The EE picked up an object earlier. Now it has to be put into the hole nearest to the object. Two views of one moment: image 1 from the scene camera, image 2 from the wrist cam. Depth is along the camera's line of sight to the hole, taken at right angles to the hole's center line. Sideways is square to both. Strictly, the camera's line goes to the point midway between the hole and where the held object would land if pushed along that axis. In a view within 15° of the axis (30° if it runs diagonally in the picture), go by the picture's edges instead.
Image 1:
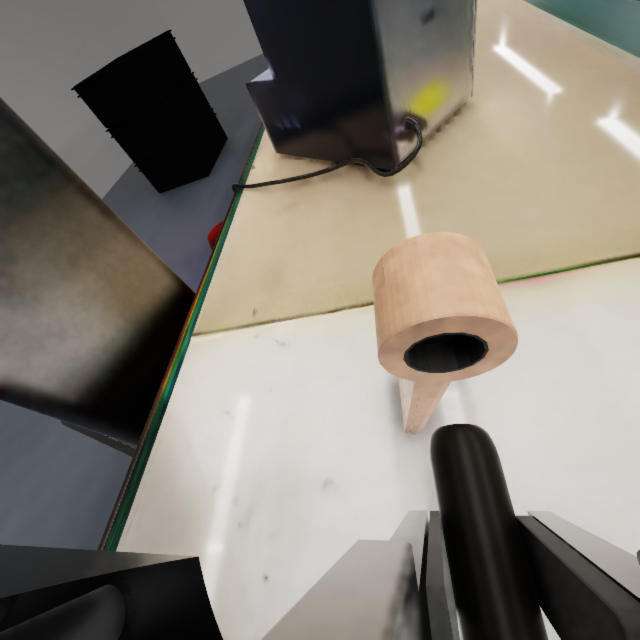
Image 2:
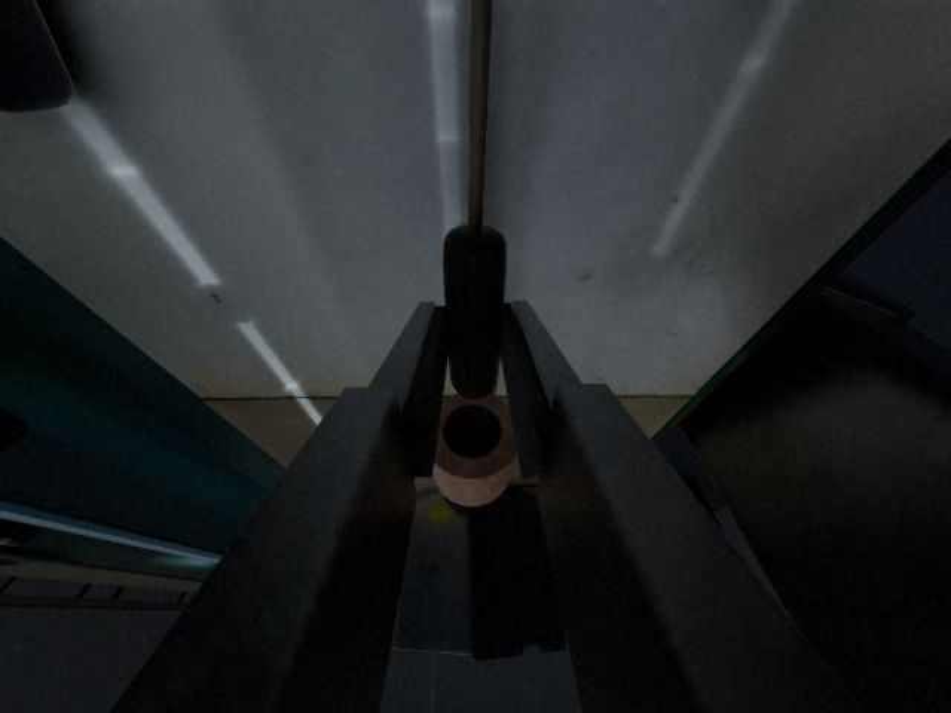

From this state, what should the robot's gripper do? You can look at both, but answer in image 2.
Move the object 6.7 mm toward the camera. Then slide it straight in.
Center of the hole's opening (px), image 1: x=444, y=354
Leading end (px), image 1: x=457, y=429
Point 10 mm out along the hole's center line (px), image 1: x=452, y=388
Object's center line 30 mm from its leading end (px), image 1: x=490, y=580
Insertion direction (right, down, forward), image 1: [0.05, -0.80, 0.60]
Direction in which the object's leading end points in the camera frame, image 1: [0.06, -0.78, 0.62]
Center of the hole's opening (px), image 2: x=472, y=429
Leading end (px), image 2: x=473, y=385
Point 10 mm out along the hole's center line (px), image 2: x=472, y=415
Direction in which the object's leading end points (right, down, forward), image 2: [-0.01, 0.66, 0.75]
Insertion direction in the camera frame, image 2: [-0.01, 0.68, 0.73]
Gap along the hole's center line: 18.5 mm
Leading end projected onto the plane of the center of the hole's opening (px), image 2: x=473, y=414
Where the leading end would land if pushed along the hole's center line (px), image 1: x=443, y=366

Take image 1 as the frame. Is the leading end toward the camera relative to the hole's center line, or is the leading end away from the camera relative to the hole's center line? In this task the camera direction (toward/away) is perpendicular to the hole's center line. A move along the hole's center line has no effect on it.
Away
